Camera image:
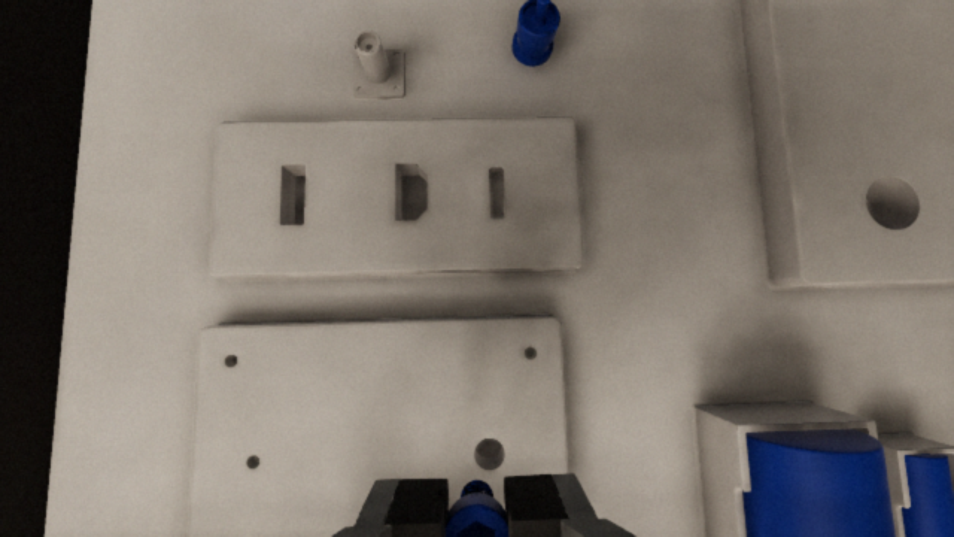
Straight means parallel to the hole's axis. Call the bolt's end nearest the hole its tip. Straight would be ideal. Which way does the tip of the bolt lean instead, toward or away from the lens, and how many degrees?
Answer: Away from the lens, 9°
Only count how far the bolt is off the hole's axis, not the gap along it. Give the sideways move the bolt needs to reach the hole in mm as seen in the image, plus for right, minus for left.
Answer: +4.5 mm
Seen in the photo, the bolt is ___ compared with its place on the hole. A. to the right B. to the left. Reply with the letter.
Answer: B
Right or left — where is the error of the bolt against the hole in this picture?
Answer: Left
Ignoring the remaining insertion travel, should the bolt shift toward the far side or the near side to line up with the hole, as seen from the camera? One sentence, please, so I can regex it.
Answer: It should shift toward the near side.
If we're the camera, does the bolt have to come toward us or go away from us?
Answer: toward us
